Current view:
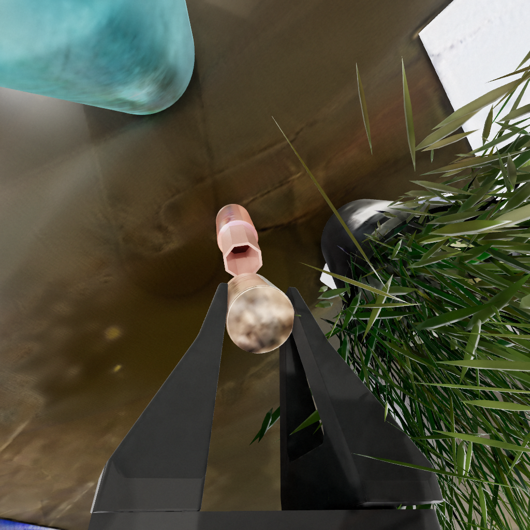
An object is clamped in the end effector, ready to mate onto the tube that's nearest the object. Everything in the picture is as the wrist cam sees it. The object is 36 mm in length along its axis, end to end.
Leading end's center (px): (248, 299)
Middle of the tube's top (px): (243, 260)
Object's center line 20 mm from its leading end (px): (254, 309)
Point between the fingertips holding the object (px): (255, 293)
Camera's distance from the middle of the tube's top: 15.6 cm
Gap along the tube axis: 16.3 mm
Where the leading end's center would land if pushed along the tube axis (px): (245, 283)
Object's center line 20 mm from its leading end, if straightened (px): (253, 322)
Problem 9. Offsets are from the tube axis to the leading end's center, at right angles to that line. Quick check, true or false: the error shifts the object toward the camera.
False
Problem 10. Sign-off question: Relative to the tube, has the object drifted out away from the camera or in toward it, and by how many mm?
Out away from the camera, 13.1 mm
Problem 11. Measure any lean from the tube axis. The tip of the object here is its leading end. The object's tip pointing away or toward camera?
away
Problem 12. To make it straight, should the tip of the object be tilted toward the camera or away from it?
The tip should be tilted 17° toward the camera.
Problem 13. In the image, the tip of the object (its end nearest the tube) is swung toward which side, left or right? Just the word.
left
